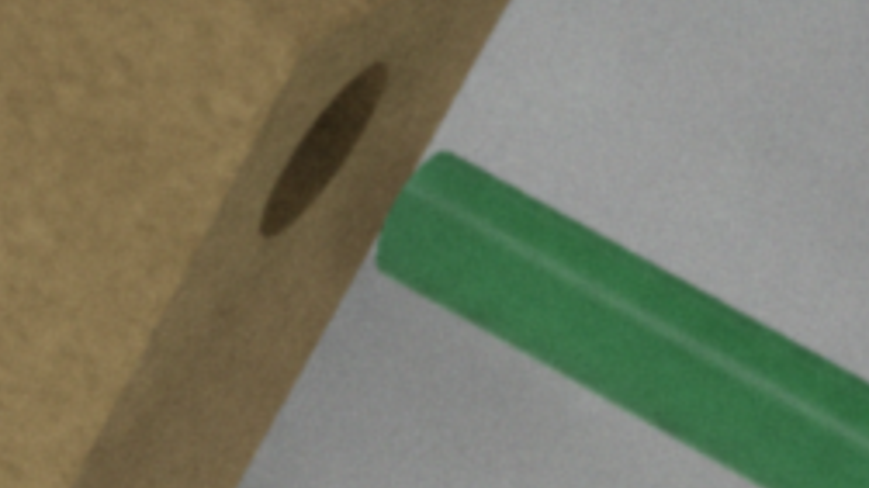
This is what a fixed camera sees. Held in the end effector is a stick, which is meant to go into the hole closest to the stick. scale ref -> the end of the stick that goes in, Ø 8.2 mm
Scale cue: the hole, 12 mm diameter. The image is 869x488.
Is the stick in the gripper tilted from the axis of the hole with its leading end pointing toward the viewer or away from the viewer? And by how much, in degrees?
Away, 9°

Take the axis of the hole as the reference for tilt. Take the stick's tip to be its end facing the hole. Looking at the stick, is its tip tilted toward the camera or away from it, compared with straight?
away

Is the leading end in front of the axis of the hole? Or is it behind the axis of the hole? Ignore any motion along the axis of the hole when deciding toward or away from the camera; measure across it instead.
Behind

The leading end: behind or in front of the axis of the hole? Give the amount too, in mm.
Behind, 2.8 mm

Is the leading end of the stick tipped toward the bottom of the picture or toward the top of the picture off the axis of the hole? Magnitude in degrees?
Down, 5°
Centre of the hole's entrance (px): (324, 150)
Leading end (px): (416, 212)
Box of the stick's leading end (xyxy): [375, 150, 456, 274]
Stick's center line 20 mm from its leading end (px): (711, 382)
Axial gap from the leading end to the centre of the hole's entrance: 5.8 mm
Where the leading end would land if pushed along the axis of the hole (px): (334, 154)
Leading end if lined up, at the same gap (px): (407, 209)
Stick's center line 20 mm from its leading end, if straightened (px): (701, 415)
